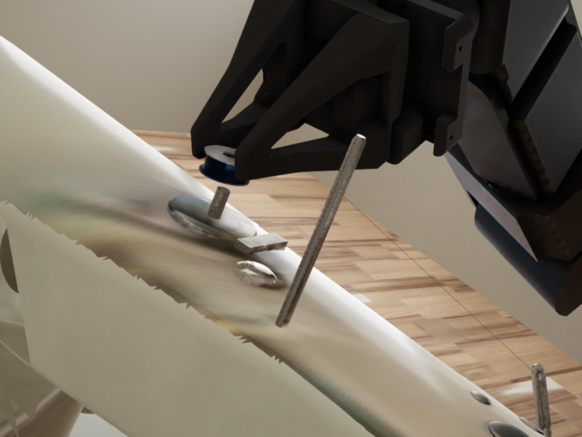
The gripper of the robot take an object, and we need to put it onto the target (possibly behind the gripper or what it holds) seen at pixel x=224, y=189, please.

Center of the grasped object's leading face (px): (224, 175)
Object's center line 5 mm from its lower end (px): (227, 163)
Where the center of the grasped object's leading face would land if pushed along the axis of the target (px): (219, 186)
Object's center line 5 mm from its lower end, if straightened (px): (228, 164)
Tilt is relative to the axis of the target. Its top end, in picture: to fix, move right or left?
right
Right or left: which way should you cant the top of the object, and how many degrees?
Right, 5 degrees
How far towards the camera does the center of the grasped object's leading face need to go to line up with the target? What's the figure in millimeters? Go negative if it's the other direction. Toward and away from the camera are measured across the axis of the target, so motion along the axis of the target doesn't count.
1.7
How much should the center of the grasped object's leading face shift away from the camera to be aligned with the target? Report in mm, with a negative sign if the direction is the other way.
-1.7
